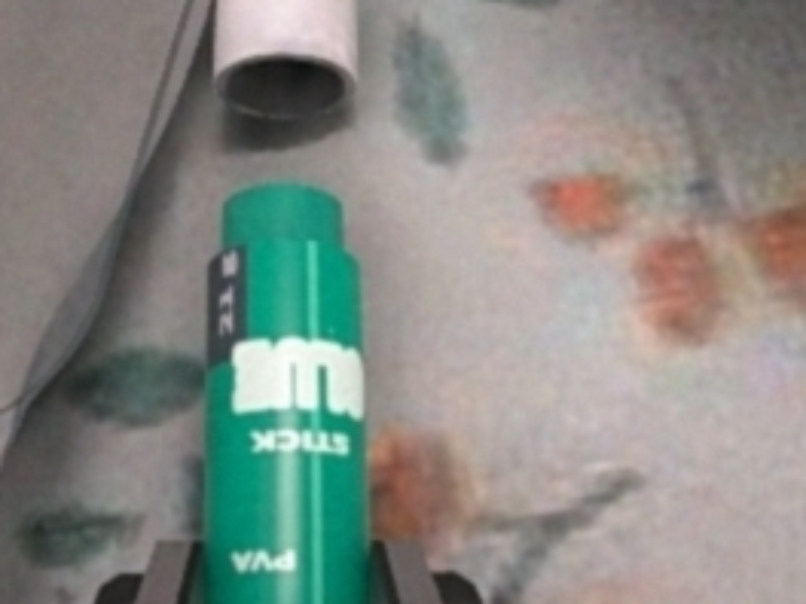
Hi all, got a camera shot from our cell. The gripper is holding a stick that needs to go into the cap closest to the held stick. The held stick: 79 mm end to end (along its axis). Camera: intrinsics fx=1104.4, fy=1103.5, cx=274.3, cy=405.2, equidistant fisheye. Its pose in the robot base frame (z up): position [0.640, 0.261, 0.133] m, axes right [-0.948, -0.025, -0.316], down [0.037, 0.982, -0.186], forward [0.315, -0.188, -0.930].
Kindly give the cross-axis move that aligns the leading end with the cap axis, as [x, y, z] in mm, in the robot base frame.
[0.6, 0.0, -2.1]

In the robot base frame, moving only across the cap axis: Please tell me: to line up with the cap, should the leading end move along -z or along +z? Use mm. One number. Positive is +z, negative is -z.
-2.1

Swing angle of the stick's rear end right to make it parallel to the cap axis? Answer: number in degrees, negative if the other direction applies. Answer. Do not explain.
-1

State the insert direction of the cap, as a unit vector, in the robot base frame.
[0.01, -1.00, 0.00]

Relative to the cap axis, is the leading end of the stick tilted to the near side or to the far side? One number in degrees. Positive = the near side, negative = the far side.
-4

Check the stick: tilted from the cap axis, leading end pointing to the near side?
no
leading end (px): (282, 209)
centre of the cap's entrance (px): (285, 88)
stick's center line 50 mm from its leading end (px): (285, 522)
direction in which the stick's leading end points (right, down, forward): [-0.01, -0.96, 0.27]
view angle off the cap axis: 62°
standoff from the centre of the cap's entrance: 23.1 mm
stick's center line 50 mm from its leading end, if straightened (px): (277, 525)
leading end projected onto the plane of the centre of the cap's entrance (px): (284, 81)
